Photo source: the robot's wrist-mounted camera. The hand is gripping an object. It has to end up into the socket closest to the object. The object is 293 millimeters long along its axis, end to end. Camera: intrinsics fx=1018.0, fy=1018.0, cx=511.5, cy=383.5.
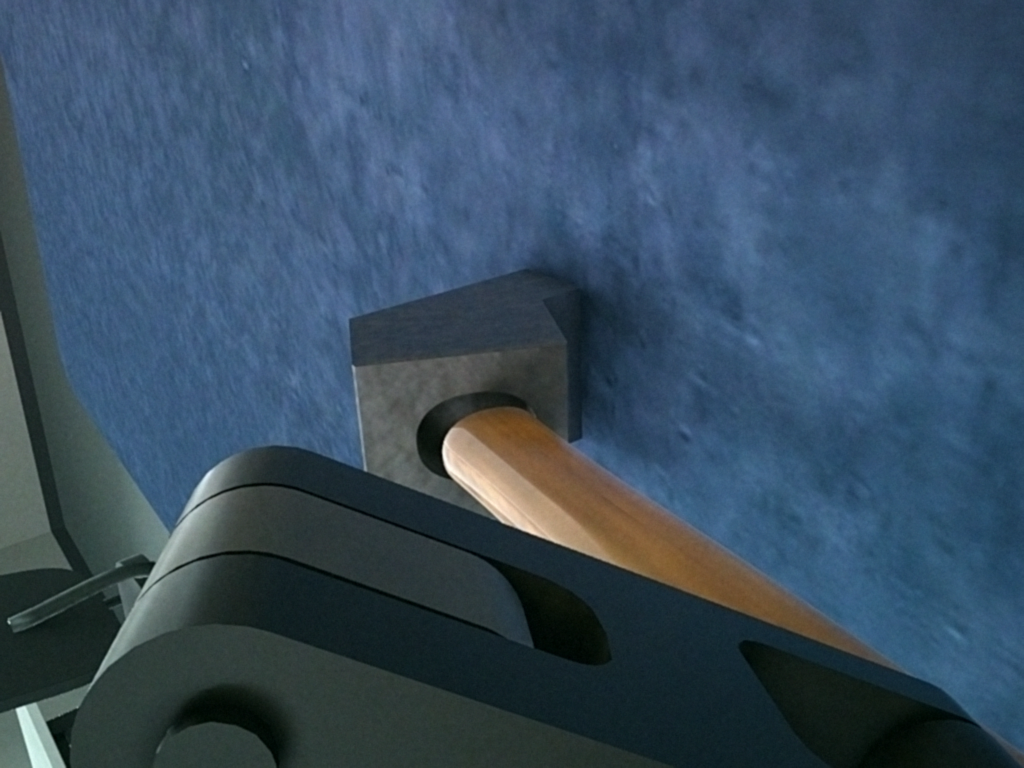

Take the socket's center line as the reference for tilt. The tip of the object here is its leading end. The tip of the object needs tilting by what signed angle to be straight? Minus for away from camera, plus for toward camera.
+7.2°
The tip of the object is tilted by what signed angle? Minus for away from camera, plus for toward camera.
-7.2°
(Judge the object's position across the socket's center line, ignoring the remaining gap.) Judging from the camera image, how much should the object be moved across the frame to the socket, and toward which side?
3 mm toward the left
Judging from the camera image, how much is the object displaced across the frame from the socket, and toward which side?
3 mm toward the right
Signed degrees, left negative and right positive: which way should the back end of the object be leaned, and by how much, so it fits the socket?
-12.8°
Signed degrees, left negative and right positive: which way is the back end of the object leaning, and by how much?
+12.8°
